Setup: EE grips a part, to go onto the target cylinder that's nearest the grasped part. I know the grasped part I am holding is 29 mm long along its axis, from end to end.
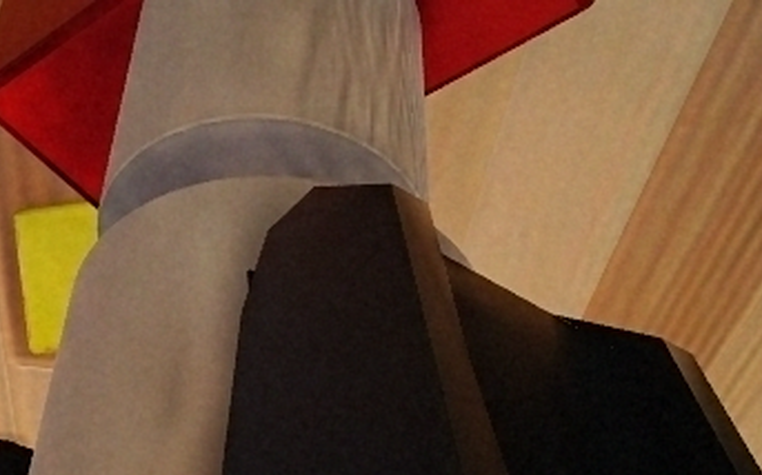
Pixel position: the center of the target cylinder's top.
(261, 251)
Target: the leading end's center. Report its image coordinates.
(277, 329)
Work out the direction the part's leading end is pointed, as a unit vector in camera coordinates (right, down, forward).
[0.09, -0.77, 0.64]
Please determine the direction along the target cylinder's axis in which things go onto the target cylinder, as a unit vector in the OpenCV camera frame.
[0.08, -0.78, 0.62]
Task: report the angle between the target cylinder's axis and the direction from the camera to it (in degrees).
46.1
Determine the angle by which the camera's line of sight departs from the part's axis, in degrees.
49.0
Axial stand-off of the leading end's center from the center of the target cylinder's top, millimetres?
17 mm
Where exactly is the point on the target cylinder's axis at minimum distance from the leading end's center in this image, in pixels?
(249, 411)
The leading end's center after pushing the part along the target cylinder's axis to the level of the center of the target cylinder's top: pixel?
(288, 164)
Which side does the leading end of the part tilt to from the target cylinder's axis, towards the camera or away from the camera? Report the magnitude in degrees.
1.0 degrees away
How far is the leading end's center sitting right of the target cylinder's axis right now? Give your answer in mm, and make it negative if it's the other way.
2
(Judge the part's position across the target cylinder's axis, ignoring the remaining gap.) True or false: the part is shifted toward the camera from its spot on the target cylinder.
True
